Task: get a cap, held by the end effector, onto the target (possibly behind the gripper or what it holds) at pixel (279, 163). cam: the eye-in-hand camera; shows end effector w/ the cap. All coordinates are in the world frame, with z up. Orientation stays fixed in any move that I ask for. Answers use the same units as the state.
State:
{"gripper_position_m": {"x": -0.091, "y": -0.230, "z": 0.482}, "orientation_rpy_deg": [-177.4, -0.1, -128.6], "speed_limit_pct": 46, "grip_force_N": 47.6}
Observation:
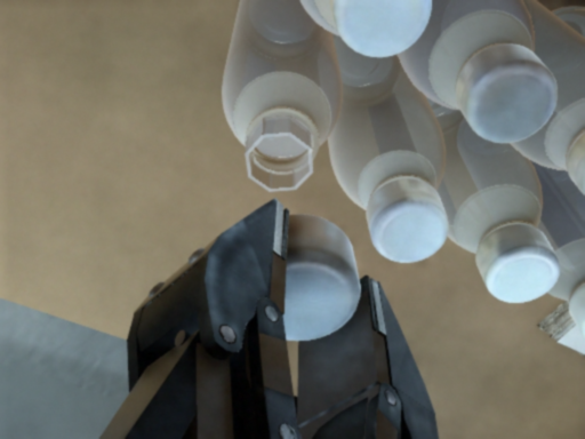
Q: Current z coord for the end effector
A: 0.482
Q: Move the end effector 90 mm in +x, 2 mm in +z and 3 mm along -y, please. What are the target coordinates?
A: {"x": -0.001, "y": -0.233, "z": 0.484}
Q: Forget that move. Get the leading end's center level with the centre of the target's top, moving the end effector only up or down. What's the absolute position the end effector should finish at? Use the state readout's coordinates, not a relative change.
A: {"x": -0.091, "y": -0.230, "z": 0.420}
